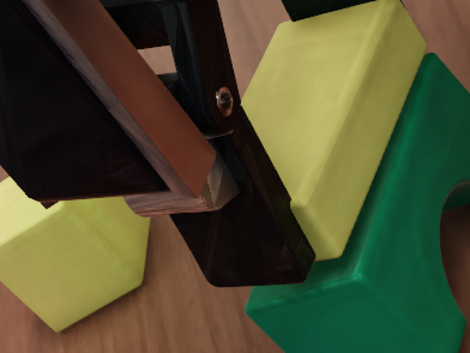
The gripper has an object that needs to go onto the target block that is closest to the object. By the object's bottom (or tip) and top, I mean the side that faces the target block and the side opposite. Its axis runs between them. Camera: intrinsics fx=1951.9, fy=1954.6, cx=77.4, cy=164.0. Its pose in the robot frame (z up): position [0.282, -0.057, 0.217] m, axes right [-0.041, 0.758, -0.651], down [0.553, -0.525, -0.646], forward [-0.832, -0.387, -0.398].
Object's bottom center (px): (326,160)
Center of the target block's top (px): (339,177)
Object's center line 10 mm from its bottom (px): (301,122)
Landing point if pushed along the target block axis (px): (337,171)
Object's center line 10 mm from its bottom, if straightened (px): (295,126)
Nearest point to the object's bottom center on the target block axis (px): (329,165)
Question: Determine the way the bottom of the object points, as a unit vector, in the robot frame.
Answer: [0.00, -0.14, -0.99]
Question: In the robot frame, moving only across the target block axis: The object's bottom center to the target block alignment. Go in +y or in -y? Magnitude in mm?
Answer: 0.4 mm +y
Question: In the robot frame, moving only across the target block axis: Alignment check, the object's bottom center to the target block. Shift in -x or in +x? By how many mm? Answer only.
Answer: 2.3 mm +x
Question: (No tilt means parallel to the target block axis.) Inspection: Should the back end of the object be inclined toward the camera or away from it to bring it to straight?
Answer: The back end should be inclined 3° away from the camera.
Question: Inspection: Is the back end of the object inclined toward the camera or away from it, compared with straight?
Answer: The back end is inclined 3° toward the camera.
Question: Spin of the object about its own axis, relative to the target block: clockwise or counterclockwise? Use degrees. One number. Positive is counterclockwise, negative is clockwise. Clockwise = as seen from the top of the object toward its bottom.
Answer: -1
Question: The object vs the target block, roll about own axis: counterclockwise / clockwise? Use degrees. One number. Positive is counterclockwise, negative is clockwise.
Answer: -1
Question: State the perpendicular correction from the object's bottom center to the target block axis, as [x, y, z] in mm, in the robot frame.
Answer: [2.3, 0.4, 0.0]
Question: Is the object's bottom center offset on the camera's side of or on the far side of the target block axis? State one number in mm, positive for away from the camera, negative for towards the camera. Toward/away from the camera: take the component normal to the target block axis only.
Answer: 2.4
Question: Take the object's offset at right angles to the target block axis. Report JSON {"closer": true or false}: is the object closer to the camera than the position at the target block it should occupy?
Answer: {"closer": false}
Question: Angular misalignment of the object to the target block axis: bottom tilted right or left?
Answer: Left
